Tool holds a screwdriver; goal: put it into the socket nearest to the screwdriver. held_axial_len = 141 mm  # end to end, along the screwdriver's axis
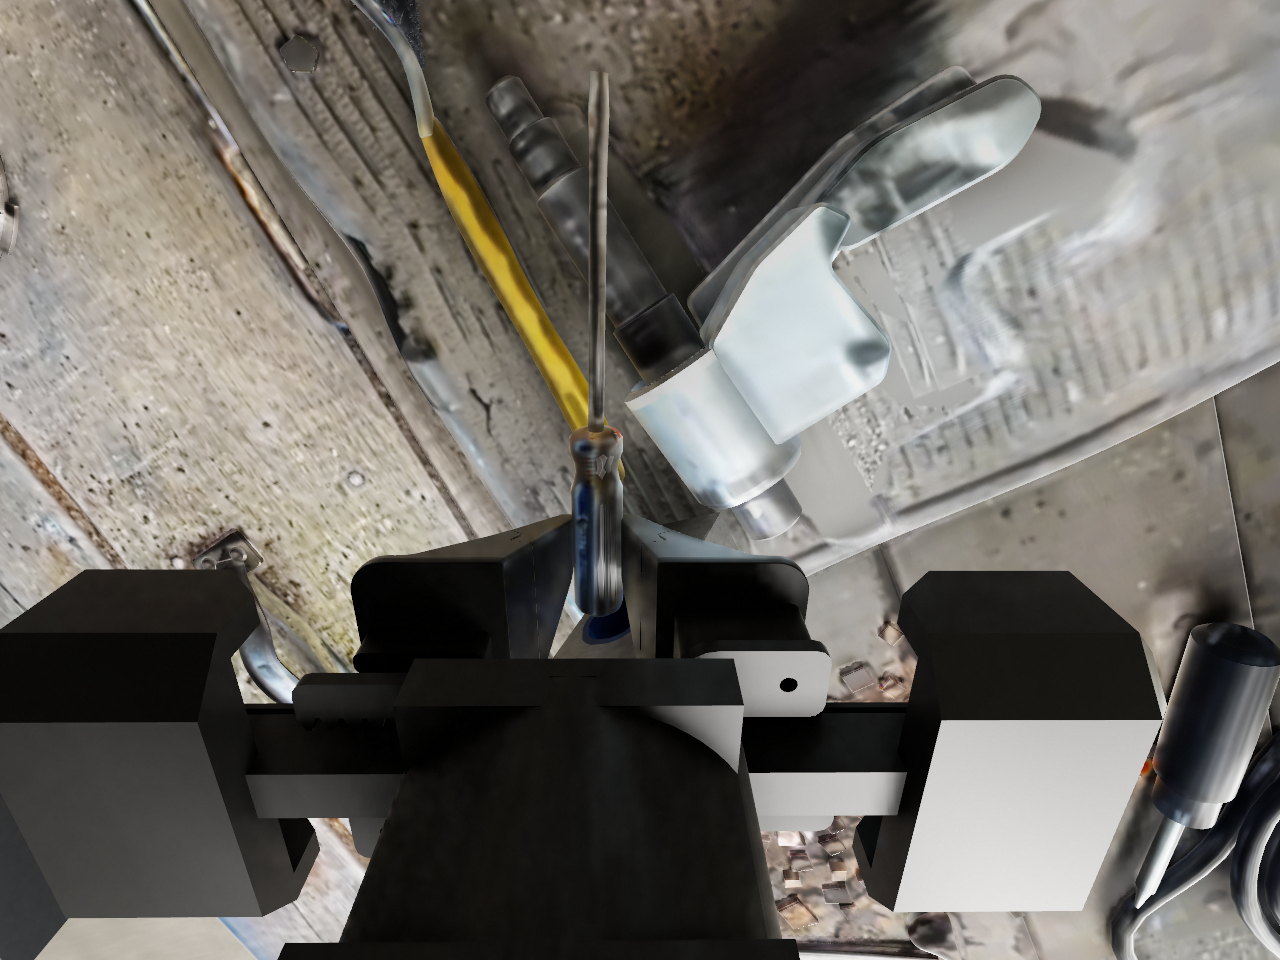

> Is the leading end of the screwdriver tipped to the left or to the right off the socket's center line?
Left
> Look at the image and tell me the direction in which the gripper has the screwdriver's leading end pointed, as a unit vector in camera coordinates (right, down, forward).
[-0.02, 0.93, 0.38]
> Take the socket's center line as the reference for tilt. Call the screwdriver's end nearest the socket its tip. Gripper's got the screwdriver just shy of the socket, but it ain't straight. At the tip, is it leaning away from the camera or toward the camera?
Away
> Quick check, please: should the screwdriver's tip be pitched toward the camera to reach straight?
Yes
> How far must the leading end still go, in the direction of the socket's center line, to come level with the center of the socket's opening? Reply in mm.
5.0 mm
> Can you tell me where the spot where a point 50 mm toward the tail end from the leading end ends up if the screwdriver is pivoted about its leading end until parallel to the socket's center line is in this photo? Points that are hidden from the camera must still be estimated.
(516, 469)
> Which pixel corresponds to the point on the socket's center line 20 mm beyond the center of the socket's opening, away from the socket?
(586, 564)
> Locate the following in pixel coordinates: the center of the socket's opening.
(616, 617)
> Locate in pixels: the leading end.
(598, 609)
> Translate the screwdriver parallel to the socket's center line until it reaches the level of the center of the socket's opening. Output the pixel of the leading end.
(606, 622)
